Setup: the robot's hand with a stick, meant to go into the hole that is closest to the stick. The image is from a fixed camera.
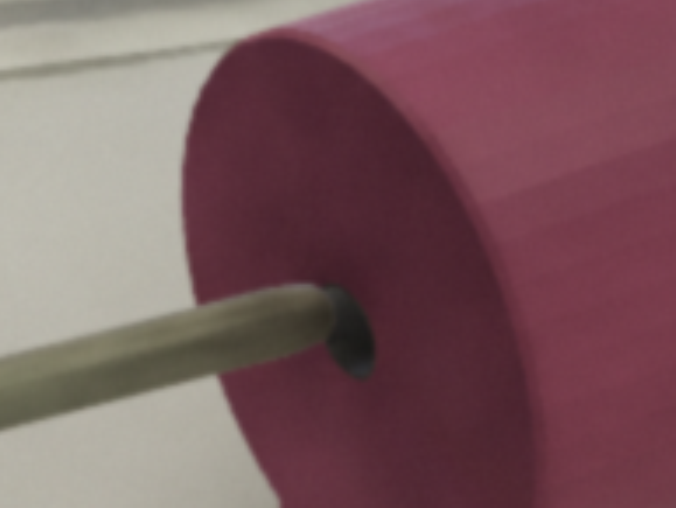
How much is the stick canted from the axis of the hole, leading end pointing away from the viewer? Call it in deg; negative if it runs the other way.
-3

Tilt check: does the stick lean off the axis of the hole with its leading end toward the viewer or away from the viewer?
Toward

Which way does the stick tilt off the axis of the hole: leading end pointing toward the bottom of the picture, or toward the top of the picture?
Down

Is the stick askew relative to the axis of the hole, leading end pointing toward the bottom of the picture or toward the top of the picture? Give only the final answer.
Down

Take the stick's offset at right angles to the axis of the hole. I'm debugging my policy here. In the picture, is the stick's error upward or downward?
Upward
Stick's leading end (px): (324,309)
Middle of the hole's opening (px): (346,331)
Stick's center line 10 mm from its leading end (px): (186,345)
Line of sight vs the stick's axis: 65°
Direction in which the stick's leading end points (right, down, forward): [0.95, -0.23, 0.20]
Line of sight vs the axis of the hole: 62°
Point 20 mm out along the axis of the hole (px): (79,424)
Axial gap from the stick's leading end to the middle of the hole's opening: 1 mm
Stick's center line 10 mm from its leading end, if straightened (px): (193,355)
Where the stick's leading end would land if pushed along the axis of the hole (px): (335,306)
